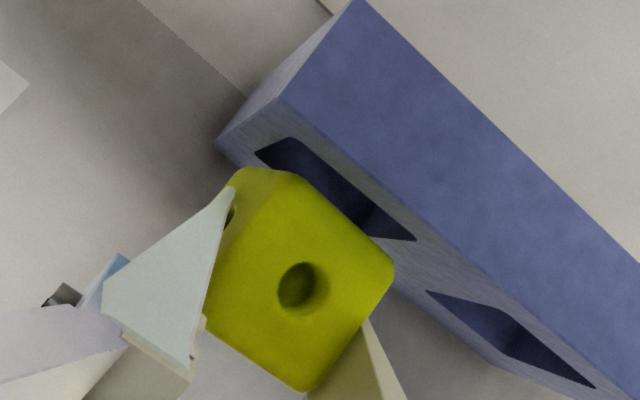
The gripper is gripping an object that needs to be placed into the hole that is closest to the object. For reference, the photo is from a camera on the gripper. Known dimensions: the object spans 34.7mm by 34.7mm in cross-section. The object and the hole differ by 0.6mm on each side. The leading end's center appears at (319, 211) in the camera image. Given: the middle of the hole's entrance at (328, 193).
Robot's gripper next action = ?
Twist the object 9° counterclockwise, as seen from its back end. Shift the object 1 mm left. Then slide it straight in.

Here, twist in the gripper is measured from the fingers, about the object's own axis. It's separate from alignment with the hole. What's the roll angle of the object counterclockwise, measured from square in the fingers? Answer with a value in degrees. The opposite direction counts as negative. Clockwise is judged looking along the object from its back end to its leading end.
-8
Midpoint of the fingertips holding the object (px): (270, 262)
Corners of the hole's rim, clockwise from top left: (251, 152), (292, 134), (421, 242), (354, 235)
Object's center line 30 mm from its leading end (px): (239, 317)
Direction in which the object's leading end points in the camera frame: [0.59, -0.78, 0.19]
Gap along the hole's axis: 5 mm
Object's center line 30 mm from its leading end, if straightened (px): (242, 319)
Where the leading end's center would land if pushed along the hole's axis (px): (330, 194)
